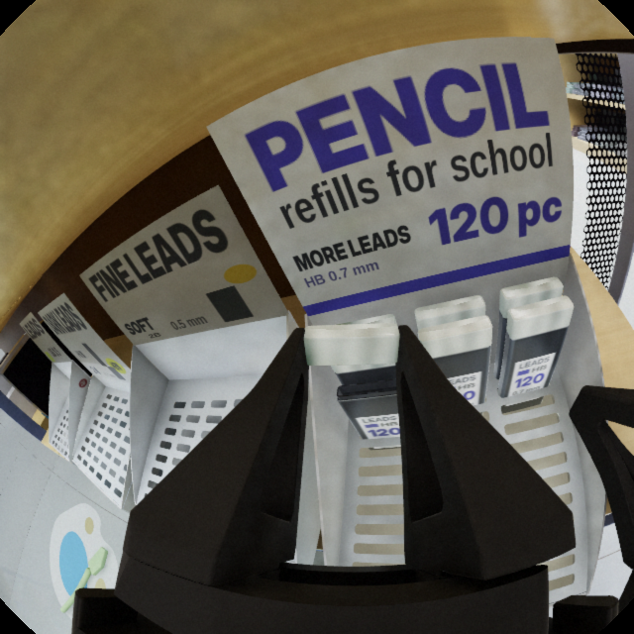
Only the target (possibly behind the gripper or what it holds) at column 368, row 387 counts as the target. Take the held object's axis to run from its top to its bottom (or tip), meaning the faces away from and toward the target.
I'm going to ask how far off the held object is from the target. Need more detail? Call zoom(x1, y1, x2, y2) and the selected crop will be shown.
zoom(280, 300, 450, 470)
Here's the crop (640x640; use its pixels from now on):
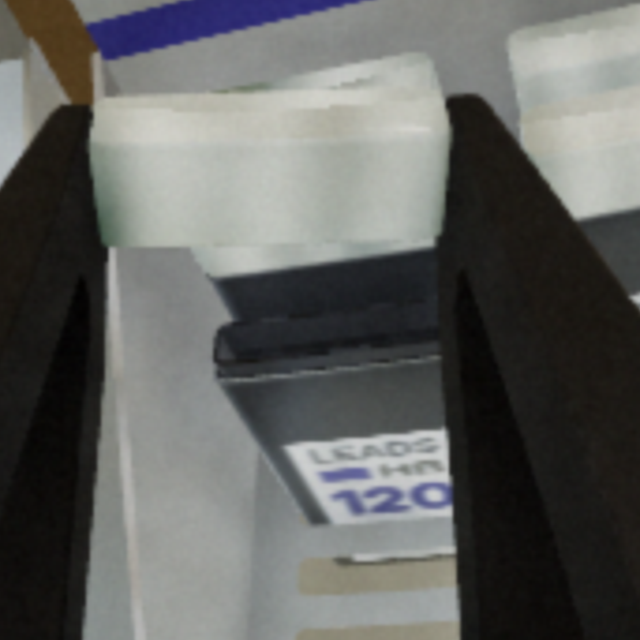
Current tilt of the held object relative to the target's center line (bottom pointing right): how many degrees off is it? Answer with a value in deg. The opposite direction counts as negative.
-18
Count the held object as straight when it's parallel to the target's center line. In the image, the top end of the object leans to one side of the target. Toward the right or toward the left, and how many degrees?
Toward the right, 18°
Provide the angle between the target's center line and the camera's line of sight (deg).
37
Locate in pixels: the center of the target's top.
(332, 331)
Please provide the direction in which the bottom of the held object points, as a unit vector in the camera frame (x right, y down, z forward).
[0.09, 0.86, 0.50]
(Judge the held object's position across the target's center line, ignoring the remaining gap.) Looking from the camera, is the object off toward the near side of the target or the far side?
Near side
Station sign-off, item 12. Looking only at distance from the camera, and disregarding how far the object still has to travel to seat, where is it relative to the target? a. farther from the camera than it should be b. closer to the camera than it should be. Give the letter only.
b
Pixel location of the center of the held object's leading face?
(270, 219)
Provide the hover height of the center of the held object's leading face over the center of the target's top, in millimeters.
32.6
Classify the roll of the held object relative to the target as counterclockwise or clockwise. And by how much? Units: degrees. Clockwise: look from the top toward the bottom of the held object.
6° counterclockwise
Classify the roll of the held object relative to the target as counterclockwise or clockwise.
counterclockwise
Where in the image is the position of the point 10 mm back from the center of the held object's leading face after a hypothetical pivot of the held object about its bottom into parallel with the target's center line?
(238, 148)
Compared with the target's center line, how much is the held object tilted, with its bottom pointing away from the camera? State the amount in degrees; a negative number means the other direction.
-6
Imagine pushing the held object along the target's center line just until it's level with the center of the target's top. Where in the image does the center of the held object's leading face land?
(350, 394)
